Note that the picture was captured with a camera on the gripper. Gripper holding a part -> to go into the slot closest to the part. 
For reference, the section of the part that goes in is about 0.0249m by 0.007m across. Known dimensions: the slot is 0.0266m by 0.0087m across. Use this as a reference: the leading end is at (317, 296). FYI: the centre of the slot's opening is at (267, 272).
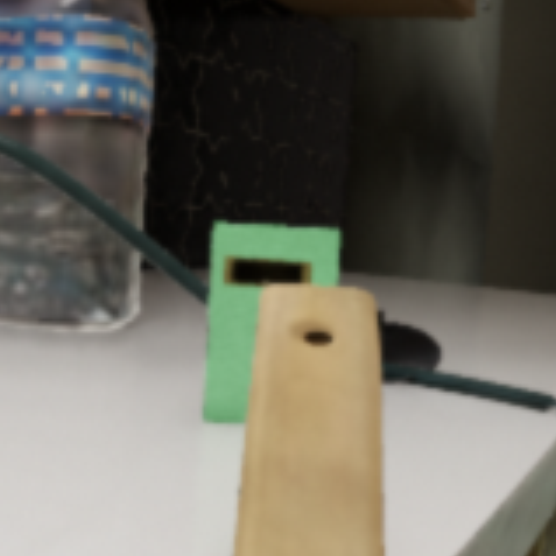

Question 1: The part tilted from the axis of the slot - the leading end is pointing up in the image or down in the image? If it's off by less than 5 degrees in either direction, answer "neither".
Up
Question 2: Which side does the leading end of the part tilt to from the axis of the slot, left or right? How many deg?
Right, 6.6 degrees
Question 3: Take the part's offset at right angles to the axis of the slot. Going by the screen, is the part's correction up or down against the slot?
The correction is down on the screen.
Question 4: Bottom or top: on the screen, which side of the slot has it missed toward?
top
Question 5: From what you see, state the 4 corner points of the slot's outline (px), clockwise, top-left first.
(232, 259), (304, 263), (302, 286), (231, 282)
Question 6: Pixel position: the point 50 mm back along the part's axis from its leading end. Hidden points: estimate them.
(313, 435)
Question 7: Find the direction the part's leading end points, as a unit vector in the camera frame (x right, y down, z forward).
[0.09, -0.55, 0.83]
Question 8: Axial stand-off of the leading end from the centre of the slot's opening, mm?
Hard to tell when looking along the axis: probably 129 to 167 mm. A side view would settle it.
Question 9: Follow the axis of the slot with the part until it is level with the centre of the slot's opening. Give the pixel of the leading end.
(268, 263)
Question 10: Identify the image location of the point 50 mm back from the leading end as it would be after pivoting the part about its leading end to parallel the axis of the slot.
(351, 320)
